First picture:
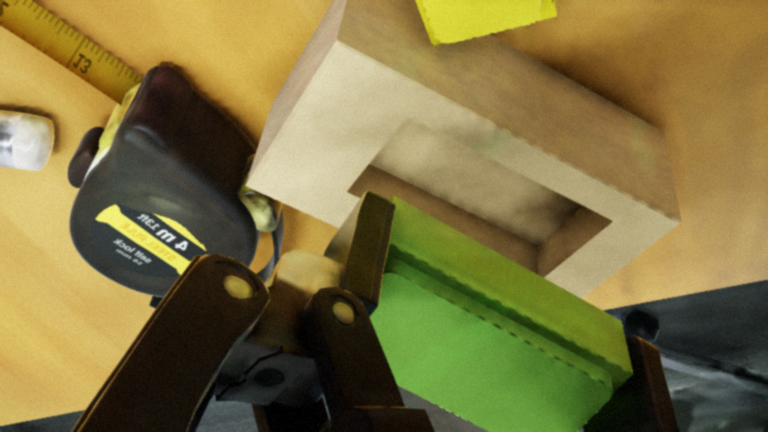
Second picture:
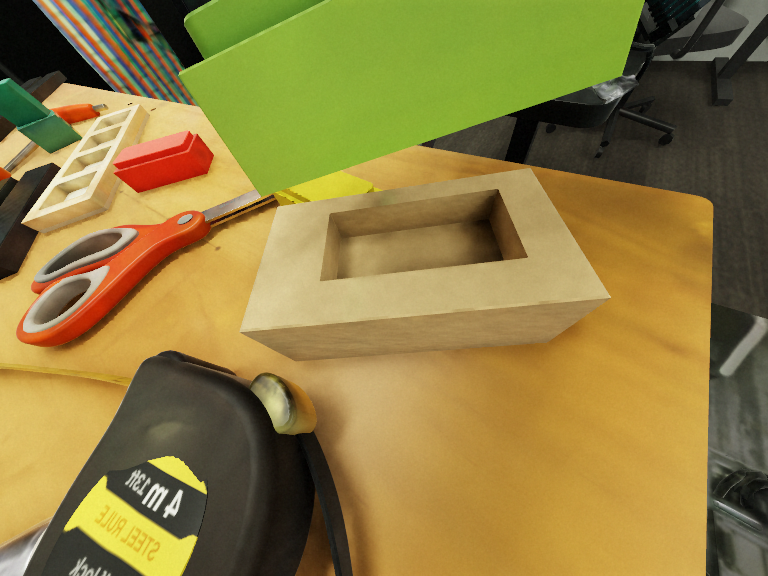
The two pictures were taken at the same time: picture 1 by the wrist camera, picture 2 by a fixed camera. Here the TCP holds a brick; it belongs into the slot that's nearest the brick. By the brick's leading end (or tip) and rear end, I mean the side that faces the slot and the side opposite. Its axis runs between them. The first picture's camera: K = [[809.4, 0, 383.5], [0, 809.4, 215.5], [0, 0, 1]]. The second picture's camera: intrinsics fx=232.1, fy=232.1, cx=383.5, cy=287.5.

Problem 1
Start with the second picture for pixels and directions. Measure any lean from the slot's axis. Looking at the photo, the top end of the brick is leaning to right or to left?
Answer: left
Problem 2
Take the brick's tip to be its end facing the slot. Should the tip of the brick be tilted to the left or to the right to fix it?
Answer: The tip should be tilted to the left.
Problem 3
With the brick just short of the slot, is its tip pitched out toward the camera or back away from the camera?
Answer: Out toward the camera
